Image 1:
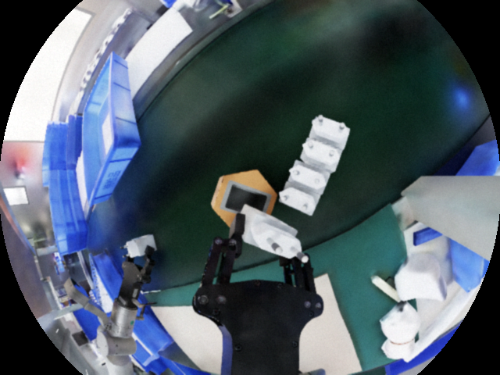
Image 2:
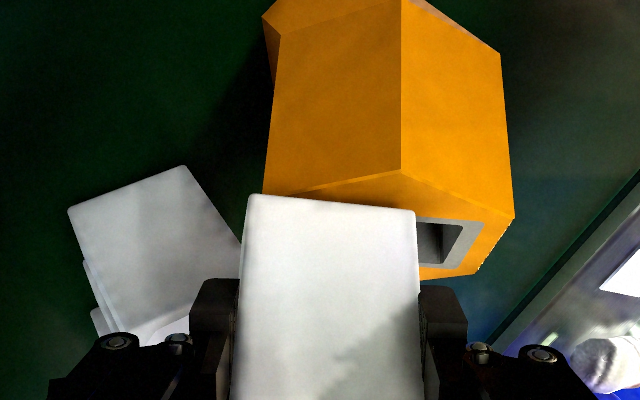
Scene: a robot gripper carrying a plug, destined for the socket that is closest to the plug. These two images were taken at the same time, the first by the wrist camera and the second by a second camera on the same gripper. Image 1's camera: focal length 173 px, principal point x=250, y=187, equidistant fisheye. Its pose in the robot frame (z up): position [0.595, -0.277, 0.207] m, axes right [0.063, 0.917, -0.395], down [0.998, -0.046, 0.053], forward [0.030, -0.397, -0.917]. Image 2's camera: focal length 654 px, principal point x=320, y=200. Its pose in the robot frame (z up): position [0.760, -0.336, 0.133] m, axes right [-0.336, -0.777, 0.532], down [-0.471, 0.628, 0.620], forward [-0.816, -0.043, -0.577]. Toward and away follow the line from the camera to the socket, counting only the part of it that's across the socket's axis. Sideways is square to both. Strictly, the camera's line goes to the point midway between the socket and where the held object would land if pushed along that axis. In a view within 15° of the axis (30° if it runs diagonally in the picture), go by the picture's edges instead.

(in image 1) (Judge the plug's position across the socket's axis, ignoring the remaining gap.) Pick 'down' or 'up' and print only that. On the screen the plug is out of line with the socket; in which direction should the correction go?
up

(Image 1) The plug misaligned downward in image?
Yes
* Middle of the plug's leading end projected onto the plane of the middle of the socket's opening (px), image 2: x=326, y=207
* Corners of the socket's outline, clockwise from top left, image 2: x=306, y=212, x=464, y=225, x=442, y=264, x=302, y=253
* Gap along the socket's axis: 4.6 mm
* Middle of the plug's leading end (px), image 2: x=325, y=224
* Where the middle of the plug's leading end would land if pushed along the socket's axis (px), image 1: x=254, y=220
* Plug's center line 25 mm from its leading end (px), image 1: x=263, y=228

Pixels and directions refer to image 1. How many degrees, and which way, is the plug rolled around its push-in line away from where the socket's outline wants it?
7° clockwise.
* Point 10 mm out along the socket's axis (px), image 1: x=249, y=202
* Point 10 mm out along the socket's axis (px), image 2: x=378, y=276
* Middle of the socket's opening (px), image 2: x=378, y=240

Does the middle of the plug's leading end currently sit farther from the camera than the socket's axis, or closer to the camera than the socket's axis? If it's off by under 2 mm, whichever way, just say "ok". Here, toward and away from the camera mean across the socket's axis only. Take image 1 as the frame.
Farther
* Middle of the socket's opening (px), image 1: x=246, y=201
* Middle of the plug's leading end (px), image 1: x=256, y=221
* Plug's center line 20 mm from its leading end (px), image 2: x=323, y=306

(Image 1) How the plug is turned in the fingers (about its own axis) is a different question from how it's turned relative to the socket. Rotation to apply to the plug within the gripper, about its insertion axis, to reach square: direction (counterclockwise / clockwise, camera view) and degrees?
counterclockwise, 9°

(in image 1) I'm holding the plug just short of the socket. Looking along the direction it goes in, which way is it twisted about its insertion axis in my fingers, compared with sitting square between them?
Clockwise

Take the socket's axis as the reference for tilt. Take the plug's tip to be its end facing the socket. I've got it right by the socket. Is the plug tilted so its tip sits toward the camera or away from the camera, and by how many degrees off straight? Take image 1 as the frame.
Tip away from the camera, 2°
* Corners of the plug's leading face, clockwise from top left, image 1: x=244, y=203, x=276, y=218, x=266, y=237, x=234, y=224

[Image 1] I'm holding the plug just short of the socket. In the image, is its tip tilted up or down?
Up

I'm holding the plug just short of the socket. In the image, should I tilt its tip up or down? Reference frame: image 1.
Down
